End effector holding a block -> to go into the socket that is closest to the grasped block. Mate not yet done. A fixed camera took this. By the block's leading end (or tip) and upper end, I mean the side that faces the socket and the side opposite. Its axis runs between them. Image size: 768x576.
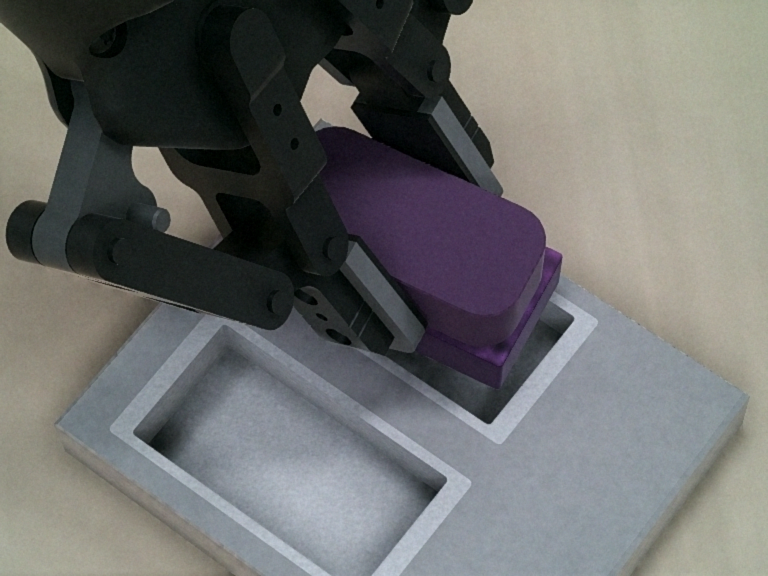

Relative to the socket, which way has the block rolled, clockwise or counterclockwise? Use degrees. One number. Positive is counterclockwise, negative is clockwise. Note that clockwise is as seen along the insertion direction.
10
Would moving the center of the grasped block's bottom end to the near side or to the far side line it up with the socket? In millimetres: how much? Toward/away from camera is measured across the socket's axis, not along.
3.3 mm to the near side
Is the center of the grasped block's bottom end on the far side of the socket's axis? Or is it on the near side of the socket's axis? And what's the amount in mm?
3.3 mm to the far side
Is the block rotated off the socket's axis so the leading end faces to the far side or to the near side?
Far side
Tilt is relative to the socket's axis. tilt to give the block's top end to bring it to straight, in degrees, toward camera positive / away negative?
-2°
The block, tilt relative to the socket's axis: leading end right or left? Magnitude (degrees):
2 degrees left
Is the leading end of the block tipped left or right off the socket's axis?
Left
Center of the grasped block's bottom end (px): (408, 279)
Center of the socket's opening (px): (419, 296)
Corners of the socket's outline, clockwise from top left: (353, 172), (576, 317), (489, 427), (265, 275)
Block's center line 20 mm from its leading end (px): (408, 242)
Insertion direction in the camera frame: [0.04, 0.43, 0.90]
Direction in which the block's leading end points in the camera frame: [0.01, 0.41, 0.91]
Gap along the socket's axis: 2.6 mm
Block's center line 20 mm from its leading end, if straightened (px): (406, 240)
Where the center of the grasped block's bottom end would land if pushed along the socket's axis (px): (409, 284)
